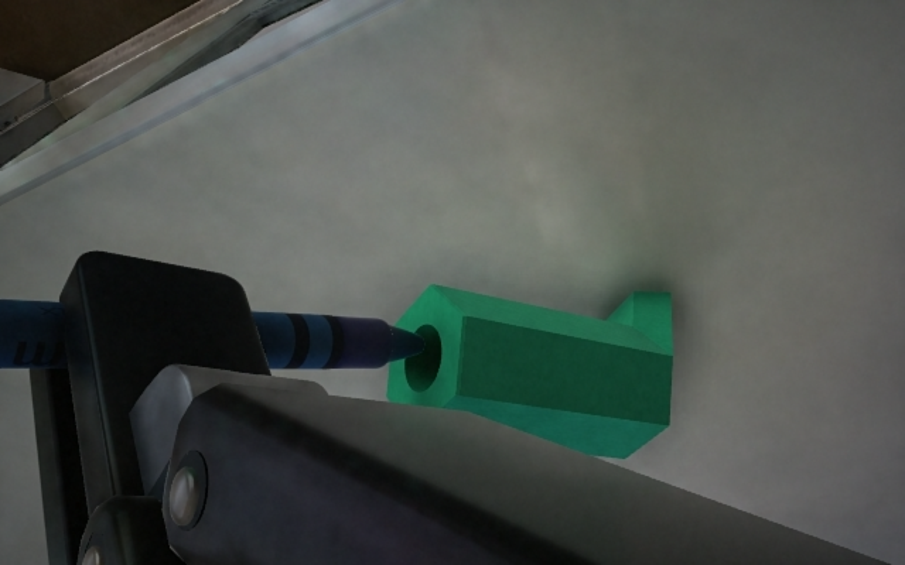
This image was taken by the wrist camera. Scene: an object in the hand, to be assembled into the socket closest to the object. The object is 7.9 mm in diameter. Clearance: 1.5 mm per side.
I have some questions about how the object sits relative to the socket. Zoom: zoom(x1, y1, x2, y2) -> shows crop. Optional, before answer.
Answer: zoom(240, 210, 470, 440)
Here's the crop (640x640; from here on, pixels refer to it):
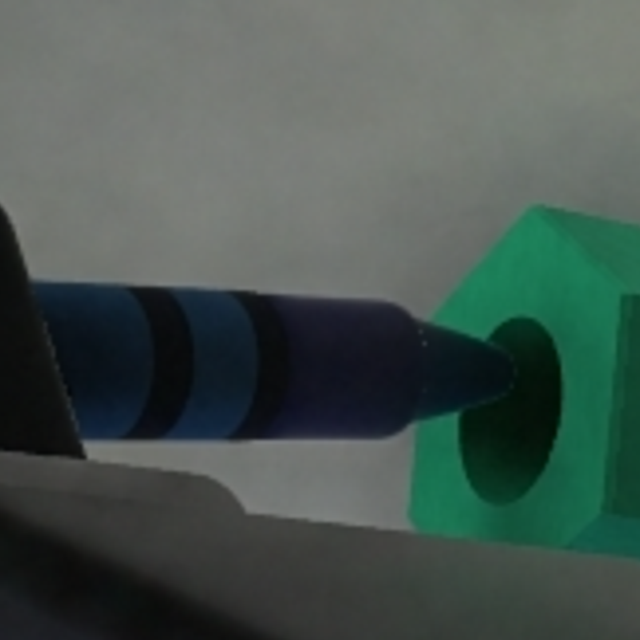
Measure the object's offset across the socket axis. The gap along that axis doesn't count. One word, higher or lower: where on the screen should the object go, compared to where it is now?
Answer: lower
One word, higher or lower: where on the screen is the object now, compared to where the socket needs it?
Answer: higher
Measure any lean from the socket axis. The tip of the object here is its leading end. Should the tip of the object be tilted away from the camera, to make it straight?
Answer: No
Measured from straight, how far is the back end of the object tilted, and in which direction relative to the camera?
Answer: 10.7°, toward the camera
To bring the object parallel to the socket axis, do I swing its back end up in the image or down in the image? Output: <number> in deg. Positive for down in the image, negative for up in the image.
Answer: -6.2
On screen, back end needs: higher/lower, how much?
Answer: Higher, 6.2°
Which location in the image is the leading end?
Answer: [506, 372]
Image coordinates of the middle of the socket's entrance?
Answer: [509, 410]
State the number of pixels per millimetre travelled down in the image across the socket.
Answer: 17.5
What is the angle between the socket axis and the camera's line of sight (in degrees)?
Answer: 58.5
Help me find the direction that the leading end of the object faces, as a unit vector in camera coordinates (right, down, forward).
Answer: [0.73, 0.06, 0.69]
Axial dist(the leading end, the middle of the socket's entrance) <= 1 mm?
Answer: yes
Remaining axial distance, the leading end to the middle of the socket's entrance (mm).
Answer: 0.7 mm
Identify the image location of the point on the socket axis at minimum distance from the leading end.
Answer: [499, 408]
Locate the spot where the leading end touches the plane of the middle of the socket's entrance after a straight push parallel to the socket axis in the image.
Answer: [516, 374]
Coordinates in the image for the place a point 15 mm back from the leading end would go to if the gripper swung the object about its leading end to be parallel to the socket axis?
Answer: [272, 332]
